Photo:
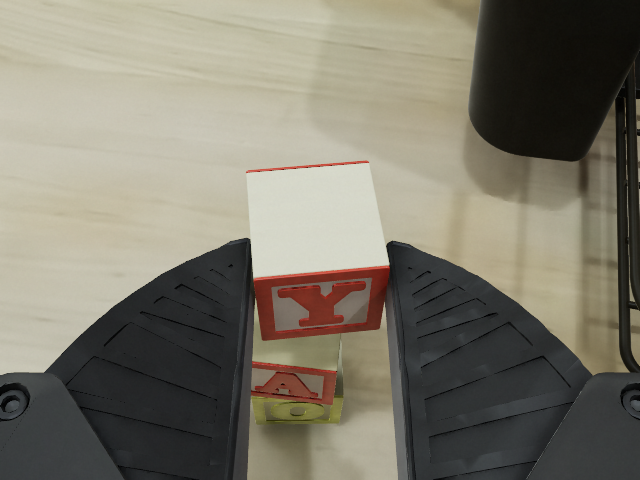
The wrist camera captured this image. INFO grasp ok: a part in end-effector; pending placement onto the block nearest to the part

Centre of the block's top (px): x=292, y=318
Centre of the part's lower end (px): x=314, y=282
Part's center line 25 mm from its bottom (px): x=314, y=227
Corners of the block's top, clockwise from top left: x=250, y=266, x=347, y=277, x=337, y=374, x=232, y=361
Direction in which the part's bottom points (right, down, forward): [-0.01, 0.56, 0.83]
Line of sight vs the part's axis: 30 deg
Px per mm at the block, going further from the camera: 3.2
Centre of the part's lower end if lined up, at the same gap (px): x=291, y=276
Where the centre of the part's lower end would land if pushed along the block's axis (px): x=312, y=323
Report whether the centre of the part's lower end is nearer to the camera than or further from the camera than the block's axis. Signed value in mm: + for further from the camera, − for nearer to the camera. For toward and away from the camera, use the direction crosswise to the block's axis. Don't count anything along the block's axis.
-1.7
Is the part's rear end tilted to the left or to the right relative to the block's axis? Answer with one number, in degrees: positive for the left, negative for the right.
+1
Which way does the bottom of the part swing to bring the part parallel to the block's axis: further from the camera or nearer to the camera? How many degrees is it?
Further, 4 deg
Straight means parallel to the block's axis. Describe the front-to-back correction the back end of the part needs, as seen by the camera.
Leaning toward the camera
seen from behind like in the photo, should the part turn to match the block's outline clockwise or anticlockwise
clockwise
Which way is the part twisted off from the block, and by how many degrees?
Counterclockwise, 13°
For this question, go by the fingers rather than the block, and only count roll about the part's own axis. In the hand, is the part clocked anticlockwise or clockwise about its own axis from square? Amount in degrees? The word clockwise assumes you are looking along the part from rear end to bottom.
Anticlockwise, 6 deg
